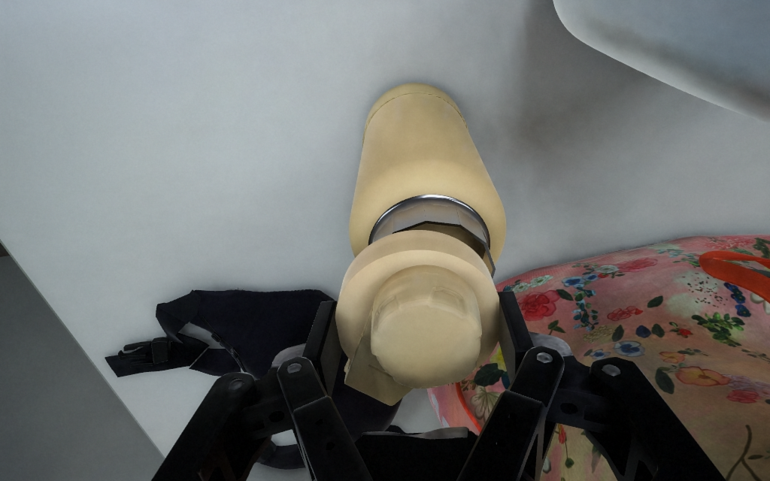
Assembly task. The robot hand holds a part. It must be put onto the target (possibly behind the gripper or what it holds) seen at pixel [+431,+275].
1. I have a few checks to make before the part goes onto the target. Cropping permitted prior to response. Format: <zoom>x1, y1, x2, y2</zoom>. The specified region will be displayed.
<zoom>250, 161, 570, 481</zoom>
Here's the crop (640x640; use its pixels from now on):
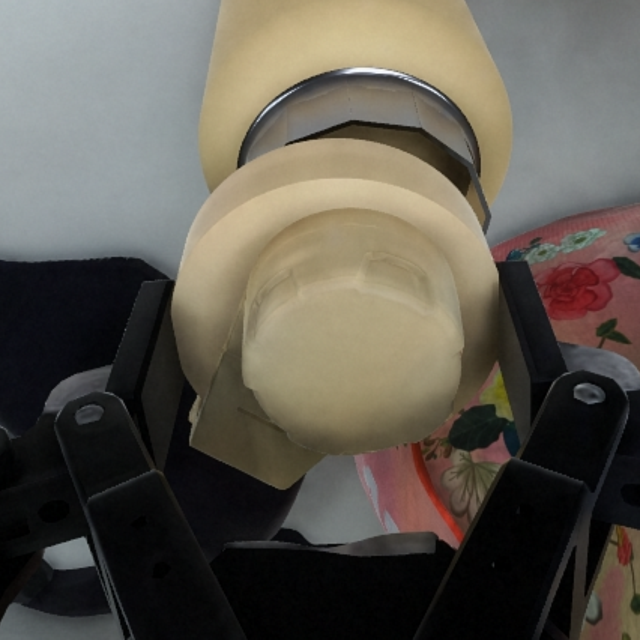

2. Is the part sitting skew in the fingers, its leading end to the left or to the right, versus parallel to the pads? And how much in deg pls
left, 1.5°

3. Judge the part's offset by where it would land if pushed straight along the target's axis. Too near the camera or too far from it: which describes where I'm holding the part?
Too near the camera.

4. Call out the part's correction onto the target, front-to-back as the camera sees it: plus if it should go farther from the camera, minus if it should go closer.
+3.5 mm

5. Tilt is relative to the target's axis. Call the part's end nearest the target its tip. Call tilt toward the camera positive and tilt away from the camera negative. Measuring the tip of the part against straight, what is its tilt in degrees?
-6.3°

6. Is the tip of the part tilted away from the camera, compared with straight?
Yes
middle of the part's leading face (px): (333, 276)
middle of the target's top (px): (363, 229)
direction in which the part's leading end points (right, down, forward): [0.04, -0.42, 0.91]

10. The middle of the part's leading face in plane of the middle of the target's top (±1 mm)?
no
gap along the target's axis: 22.1 mm
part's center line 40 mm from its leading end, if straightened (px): (342, 412)
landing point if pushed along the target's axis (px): (330, 220)
